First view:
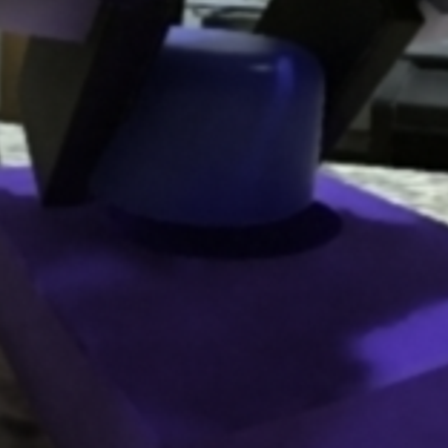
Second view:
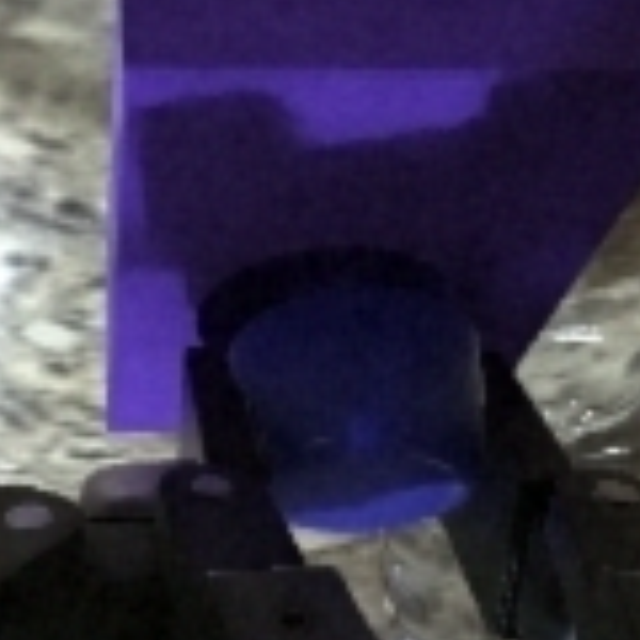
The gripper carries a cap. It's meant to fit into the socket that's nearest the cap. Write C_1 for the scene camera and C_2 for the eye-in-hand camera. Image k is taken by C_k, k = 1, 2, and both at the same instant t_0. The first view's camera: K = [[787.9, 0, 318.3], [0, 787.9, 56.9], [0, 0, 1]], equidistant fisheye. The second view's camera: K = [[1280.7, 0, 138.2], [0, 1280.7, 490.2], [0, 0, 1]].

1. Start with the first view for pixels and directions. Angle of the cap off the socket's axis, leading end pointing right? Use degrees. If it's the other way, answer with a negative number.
-3
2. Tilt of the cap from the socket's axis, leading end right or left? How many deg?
left, 3 deg
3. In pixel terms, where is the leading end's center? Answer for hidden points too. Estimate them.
(199, 185)
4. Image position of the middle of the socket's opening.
(223, 216)
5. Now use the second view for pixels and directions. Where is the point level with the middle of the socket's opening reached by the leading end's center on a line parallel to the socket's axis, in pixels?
(347, 320)
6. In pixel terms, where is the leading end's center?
(350, 352)
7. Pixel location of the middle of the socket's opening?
(323, 316)
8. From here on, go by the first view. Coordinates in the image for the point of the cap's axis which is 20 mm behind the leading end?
(211, 39)
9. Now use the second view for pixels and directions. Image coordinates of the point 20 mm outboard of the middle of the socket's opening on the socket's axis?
(336, 460)
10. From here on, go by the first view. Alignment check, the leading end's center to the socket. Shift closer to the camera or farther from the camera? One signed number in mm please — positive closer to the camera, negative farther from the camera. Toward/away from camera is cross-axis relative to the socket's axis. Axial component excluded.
-0.6
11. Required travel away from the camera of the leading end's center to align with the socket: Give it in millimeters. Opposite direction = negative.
0.6
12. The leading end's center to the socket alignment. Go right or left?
right
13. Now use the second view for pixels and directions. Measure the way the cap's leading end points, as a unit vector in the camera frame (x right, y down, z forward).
[0.00, -0.91, 0.42]
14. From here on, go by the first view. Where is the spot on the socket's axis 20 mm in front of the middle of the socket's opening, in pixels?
(228, 73)
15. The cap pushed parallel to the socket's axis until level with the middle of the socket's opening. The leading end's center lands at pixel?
(198, 217)
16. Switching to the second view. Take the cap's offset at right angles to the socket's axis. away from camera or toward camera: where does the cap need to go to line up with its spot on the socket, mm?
toward camera, 1.8 mm
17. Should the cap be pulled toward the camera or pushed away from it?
pulled
